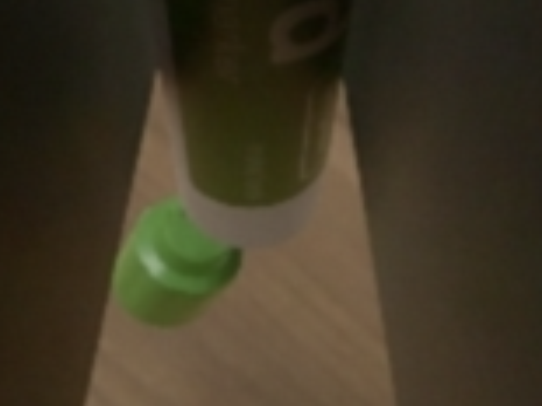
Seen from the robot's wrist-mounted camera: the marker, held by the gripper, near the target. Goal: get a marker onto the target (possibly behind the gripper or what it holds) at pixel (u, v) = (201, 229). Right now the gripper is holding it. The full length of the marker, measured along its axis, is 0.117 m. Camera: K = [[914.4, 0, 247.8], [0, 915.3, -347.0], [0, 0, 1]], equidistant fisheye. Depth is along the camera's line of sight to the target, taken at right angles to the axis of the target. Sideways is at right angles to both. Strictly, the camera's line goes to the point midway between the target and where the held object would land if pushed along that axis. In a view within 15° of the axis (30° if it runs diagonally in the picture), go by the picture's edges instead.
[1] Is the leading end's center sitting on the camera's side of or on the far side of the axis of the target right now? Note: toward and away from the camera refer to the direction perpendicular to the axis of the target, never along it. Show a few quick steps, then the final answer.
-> Leading end at (250, 187), target at (201, 229)
Gap along the axis ≈ 24.1 mm
Pushed straight on, it lands at (204, 249)
Its miss has a component of 15.5 px towards the camera
Scale that way ≈ 6.14 px/mm
Offset = 15.5 / 6.14 = 2.5 mm
So: Camera's side
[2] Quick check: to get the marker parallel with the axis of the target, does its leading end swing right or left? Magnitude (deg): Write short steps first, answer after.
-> Leading end at (250, 187)
30 mm back along its center line: (250, 63)
If it were straight, that would be at (335, 66)
The difference has a component of 71.6 px left
At about 10.36 px/mm, that's 71.6 / 10.36 = 6.9 mm
Its tail end leans asin(6.9 / 30) = 13° that way, so its leading end points right
So: Left, 13°
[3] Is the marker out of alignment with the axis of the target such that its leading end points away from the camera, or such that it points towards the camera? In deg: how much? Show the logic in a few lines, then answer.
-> Leading end at (250, 187)
30 mm back along its center line: (250, 63)
If it were straight, that would be at (335, 66)
The difference has a component of 35.5 px towards the camera
At about 8.3 px/mm, that's 35.5 / 8.3 = 4.3 mm
Its tail end leans asin(4.3 / 30) = 8° that way, so its leading end points away from the camera
So: Away, 8°
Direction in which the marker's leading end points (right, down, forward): [0.00, 0.84, 0.54]
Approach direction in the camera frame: [-0.27, 0.81, 0.52]
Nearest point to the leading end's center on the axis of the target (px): (246, 163)
